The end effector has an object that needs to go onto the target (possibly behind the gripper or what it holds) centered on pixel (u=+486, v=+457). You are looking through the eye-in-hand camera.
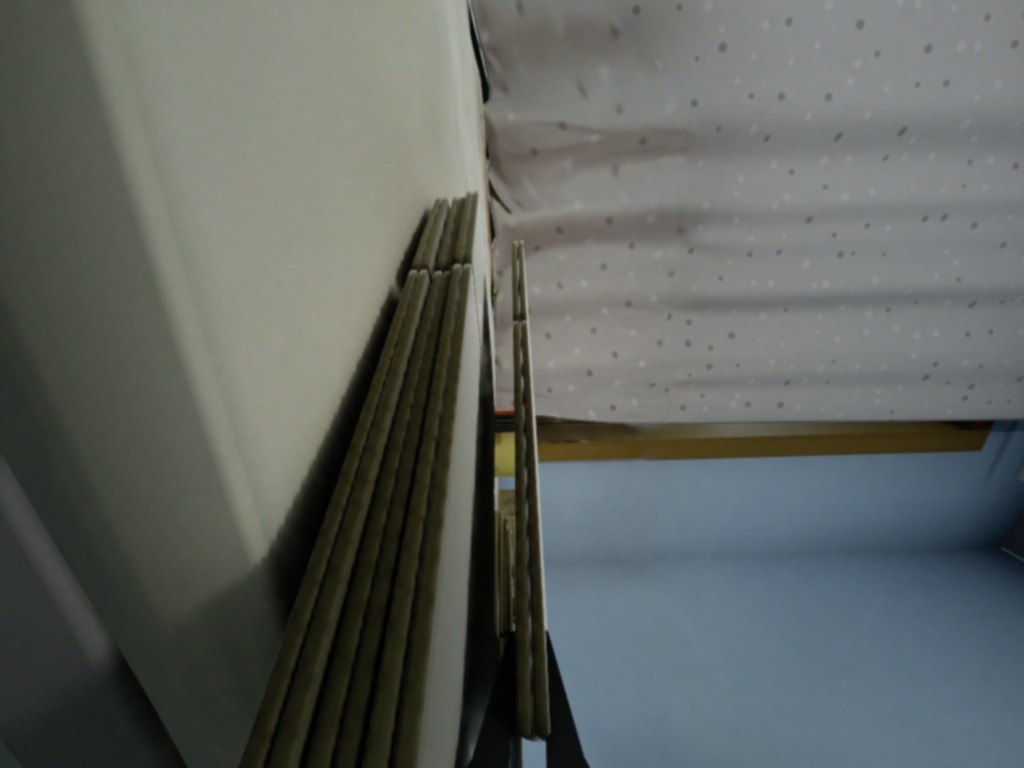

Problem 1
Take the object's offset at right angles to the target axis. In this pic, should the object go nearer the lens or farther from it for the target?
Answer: Nearer
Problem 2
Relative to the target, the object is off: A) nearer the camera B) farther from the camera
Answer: B
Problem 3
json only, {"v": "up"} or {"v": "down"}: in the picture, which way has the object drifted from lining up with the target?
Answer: {"v": "down"}
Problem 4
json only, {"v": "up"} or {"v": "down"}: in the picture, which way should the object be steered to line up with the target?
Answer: {"v": "up"}
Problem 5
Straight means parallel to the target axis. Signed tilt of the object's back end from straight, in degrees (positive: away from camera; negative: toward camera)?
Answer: -5°
